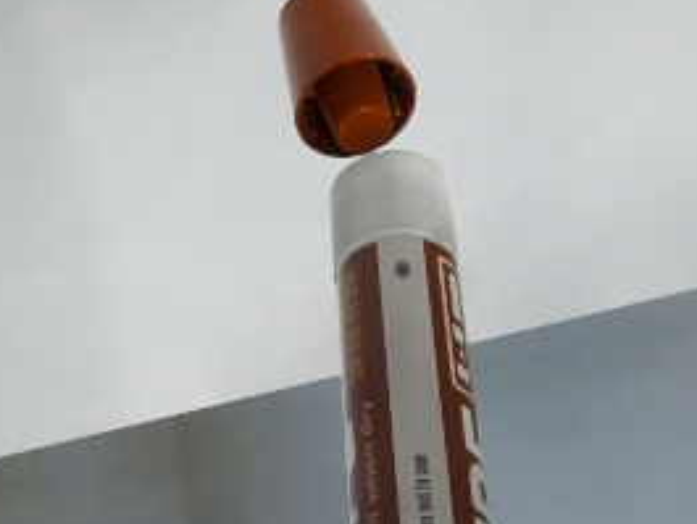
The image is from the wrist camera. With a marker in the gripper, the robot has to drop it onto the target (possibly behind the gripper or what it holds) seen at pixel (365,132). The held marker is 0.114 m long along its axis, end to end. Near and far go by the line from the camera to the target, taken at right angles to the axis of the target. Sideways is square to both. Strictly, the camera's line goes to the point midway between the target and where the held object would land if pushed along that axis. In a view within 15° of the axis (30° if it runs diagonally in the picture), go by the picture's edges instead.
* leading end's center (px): (388, 193)
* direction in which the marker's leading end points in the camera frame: [0.02, -0.84, 0.55]
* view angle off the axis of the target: 42 degrees
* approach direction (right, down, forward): [-0.15, -0.79, 0.60]
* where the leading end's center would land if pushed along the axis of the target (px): (381, 174)
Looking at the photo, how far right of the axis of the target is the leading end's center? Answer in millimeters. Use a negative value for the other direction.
0
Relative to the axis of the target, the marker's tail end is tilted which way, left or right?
left
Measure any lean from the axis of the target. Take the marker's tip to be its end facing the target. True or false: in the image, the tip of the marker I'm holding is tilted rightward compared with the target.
True
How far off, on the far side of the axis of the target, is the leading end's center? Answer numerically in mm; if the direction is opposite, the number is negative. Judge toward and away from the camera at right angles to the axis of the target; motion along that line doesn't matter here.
9
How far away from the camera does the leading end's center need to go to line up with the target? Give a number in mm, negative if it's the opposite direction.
-9
